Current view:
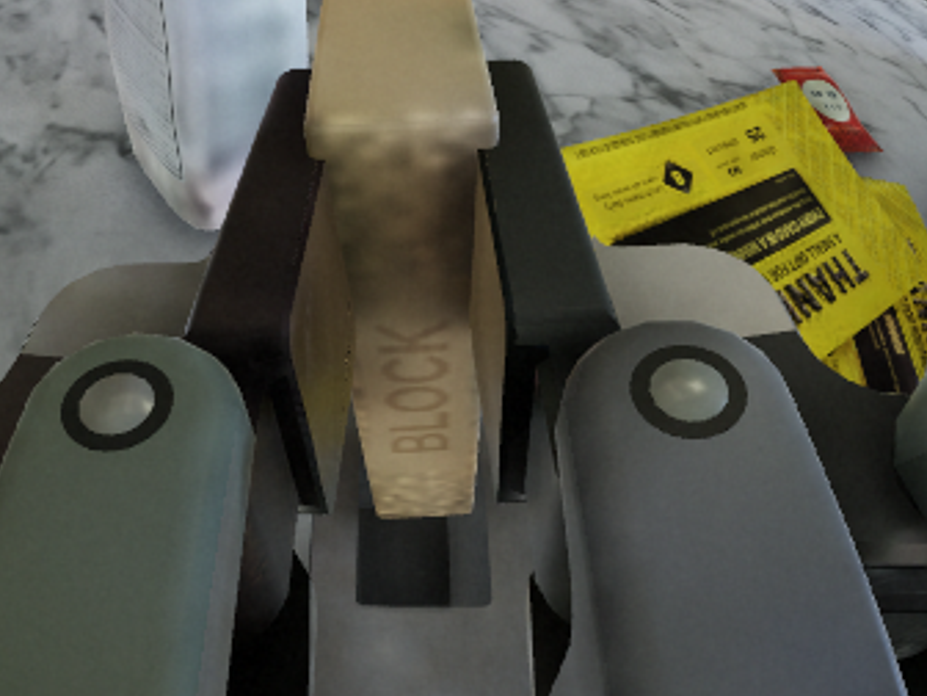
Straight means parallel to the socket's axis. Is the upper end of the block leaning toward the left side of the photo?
Yes

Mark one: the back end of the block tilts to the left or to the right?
left

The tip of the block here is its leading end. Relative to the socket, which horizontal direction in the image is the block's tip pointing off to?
Right

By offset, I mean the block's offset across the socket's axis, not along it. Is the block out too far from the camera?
Yes

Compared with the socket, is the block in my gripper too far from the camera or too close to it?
It's too far from the camera.

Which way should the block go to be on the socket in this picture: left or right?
right

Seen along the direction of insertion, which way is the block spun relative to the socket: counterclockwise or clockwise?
It's spun counterclockwise.

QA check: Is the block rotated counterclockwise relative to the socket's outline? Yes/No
Yes
